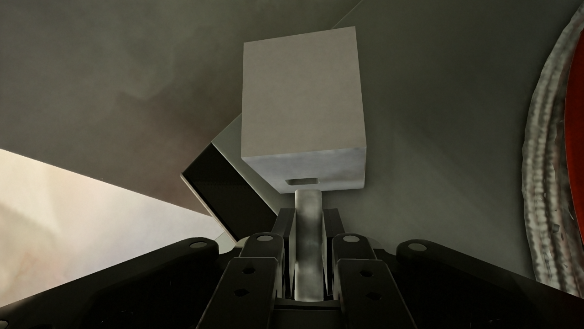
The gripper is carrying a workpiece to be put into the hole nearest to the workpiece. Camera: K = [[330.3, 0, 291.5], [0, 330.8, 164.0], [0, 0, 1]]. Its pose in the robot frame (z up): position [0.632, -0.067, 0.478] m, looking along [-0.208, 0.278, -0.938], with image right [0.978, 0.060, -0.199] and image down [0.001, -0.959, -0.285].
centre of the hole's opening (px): (302, 181)
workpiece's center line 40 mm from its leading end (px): (308, 282)
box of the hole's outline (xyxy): [284, 177, 320, 185]
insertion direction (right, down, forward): [-0.02, -0.96, 0.29]
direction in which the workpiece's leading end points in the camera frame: [0.01, -0.96, 0.29]
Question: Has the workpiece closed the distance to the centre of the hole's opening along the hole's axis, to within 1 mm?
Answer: no
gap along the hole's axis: 5.1 mm
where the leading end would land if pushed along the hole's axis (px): (307, 179)
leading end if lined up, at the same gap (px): (303, 192)
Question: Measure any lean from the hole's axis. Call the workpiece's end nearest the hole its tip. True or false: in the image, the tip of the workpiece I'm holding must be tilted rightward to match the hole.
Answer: False
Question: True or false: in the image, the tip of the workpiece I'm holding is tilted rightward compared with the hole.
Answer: True
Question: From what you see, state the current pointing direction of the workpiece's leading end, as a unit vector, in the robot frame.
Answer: [-0.06, 1.00, 0.00]
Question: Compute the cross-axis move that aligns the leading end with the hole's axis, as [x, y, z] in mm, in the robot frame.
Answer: [-2.8, -0.2, -2.8]
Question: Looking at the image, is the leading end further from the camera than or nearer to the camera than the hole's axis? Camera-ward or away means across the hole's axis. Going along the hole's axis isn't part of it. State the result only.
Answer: nearer
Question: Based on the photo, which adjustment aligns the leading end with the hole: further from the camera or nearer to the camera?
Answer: further
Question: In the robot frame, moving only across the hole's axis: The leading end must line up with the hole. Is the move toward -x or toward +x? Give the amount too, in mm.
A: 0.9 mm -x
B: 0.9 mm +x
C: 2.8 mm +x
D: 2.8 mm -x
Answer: D
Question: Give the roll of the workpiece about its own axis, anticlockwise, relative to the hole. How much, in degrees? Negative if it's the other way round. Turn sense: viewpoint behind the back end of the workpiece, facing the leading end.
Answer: -10
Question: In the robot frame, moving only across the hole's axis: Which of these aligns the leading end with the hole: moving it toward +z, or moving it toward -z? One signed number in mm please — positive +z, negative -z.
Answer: -2.8
